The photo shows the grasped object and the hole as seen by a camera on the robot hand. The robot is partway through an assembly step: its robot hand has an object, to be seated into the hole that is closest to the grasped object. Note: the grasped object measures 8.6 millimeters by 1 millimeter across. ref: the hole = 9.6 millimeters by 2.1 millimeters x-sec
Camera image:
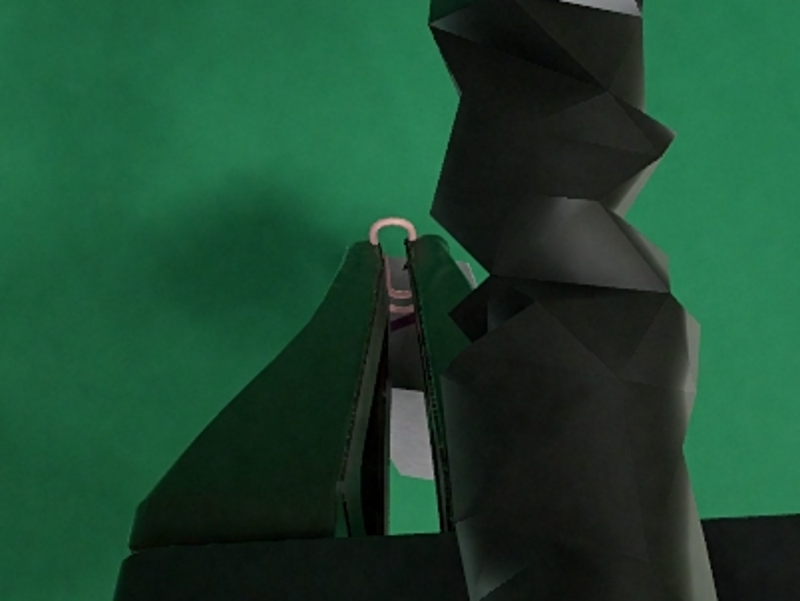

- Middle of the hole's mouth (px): (407, 320)
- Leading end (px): (404, 311)
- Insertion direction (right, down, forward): [0.27, 0.61, 0.74]
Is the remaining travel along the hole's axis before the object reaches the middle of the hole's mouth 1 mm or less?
Yes
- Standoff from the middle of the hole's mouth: 1 mm
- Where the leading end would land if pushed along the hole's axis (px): (405, 313)
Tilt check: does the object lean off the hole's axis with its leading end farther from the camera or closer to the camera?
Farther
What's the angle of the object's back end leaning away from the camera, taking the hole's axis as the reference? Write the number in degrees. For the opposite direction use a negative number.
-7.8
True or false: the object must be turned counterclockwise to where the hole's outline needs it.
True
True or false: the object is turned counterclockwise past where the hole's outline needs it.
False
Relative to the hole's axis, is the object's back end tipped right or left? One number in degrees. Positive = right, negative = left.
+9.7
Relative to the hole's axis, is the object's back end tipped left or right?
Right
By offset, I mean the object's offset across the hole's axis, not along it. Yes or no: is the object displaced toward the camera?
No
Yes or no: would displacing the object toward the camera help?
Yes
